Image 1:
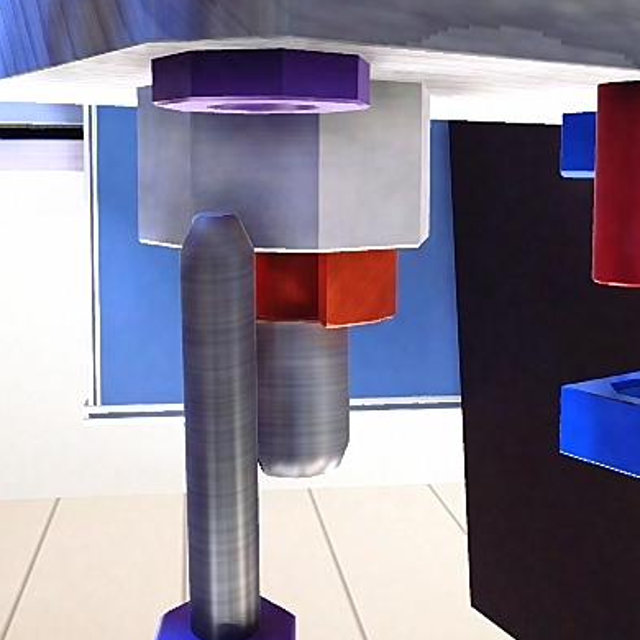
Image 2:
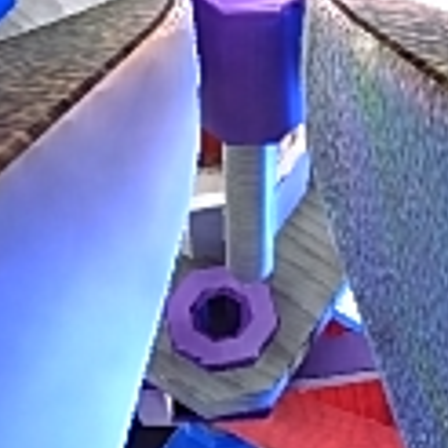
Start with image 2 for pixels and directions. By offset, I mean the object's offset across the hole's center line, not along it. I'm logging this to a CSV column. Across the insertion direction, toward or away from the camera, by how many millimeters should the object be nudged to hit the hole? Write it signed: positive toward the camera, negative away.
3
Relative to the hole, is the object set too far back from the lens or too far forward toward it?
Too far back from the lens, 3 mm.
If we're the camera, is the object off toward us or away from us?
away from us
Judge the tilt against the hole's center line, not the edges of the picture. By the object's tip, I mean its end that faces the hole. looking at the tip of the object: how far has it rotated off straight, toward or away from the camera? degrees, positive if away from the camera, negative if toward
-5°
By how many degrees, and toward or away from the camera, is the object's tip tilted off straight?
5 degrees, toward the camera.
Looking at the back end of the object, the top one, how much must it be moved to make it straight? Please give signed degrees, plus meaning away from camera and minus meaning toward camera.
-5°
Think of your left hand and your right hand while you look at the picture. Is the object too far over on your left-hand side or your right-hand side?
It's too far over on the right-hand side.
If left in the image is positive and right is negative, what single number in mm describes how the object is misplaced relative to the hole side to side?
-4 mm
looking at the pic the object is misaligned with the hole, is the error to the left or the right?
to the right
